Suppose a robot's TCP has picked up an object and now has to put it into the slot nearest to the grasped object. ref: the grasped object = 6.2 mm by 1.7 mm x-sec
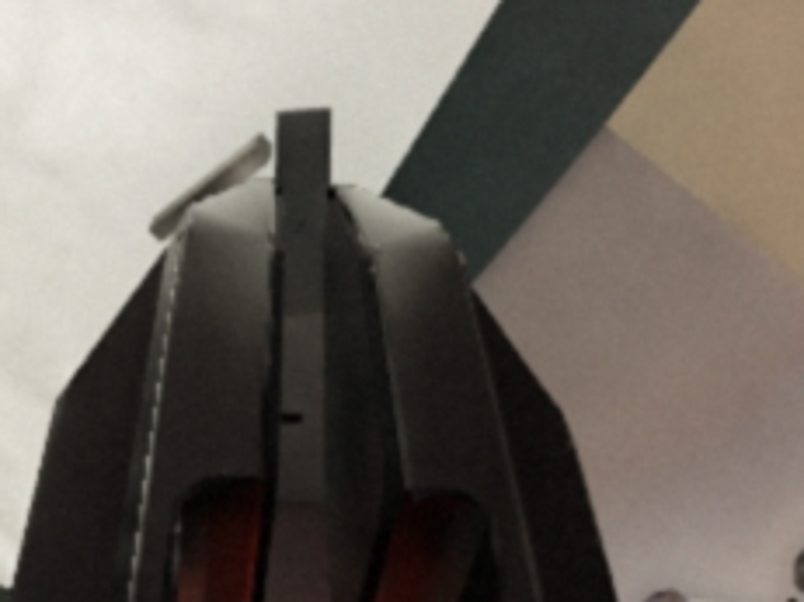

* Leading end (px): (300, 313)
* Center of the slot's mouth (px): (274, 418)
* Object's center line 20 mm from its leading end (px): (300, 140)
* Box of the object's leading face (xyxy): [273, 309, 328, 317]
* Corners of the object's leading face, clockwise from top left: (273, 312), (325, 309), (328, 315), (274, 317)
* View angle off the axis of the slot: 57°
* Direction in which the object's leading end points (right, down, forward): [0.01, 0.98, 0.21]
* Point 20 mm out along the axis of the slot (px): (278, 281)
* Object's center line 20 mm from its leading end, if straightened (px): (305, 145)
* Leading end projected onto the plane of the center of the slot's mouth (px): (295, 460)
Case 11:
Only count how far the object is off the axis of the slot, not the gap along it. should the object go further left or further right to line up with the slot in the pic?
further left
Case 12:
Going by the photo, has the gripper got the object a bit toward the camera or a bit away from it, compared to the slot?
A bit toward the camera, 9.4 mm.
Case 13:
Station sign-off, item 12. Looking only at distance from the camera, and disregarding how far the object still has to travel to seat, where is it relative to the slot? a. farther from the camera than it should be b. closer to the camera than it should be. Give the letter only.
b
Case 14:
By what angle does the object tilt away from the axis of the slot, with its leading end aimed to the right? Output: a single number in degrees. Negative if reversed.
1
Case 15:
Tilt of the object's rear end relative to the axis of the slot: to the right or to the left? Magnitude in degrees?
Left, 1°
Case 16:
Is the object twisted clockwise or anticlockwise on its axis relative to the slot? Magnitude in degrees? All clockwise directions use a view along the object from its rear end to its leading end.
Can't tell exactly from this view: probably between 3° anticlockwise and 34° anticlockwise. A closer look or another angle would help.
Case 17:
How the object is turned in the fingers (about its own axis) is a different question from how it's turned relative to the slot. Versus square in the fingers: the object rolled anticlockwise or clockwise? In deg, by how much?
Can't tell exactly from this view: somewhere between 19° clockwise and 11° anticlockwise. I'd look again from closer, or from another side.
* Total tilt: 6°
